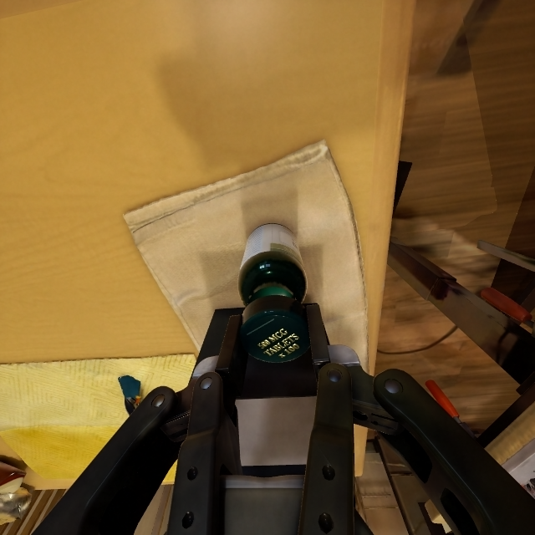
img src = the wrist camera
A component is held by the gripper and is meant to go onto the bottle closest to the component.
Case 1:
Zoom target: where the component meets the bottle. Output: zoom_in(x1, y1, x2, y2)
zoom_in(230, 250, 340, 360)
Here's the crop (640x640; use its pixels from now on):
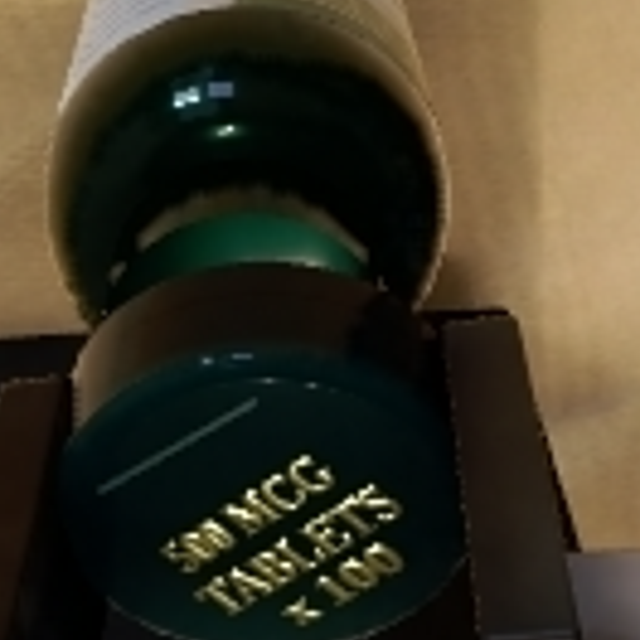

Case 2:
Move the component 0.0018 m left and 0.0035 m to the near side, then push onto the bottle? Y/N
No. Tilt the component's rear end 4 degrees to the near side, pivoting on its leading end. Then make that move, and guide it straight on.

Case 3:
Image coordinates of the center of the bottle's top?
(246, 337)

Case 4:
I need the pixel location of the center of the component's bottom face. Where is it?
(264, 413)

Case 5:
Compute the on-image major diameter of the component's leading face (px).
393 px

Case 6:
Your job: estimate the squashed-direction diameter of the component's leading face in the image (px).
289 px

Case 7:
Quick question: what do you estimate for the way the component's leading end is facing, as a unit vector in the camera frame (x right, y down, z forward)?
[0.02, -0.51, 0.86]

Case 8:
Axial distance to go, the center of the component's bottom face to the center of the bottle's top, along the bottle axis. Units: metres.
0.0080 m

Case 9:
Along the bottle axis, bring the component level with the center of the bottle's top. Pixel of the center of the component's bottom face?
(263, 363)

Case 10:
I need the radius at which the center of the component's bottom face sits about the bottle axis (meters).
0.0040 m
